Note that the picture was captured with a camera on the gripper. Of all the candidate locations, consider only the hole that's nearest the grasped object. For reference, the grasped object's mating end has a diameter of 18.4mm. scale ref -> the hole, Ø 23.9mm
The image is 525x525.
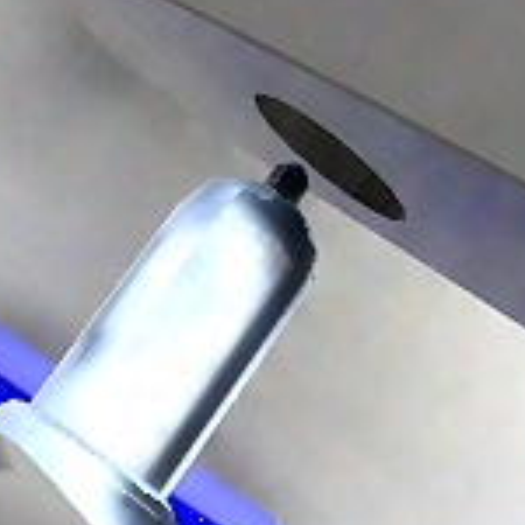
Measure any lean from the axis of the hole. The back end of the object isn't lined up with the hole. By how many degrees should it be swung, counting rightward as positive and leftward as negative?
-4°

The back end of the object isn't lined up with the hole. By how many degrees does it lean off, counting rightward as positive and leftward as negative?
+4°

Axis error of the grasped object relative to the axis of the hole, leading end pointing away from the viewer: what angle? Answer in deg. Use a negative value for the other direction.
10

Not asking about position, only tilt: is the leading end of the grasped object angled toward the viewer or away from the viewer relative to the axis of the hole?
Away

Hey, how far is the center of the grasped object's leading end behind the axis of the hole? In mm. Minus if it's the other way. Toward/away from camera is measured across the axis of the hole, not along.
-3.1

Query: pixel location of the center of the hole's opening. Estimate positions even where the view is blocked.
(329, 158)

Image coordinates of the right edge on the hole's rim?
(404, 221)

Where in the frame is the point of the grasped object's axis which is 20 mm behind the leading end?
(205, 300)

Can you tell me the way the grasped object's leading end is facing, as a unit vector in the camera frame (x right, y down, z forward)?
[0.56, -0.78, 0.26]

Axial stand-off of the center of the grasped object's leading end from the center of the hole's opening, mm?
3.8 mm

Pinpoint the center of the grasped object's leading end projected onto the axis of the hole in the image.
(309, 181)

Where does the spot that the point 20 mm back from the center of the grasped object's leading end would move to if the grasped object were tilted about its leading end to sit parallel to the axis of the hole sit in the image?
(193, 295)

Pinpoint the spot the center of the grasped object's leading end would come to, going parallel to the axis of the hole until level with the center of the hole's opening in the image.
(319, 143)
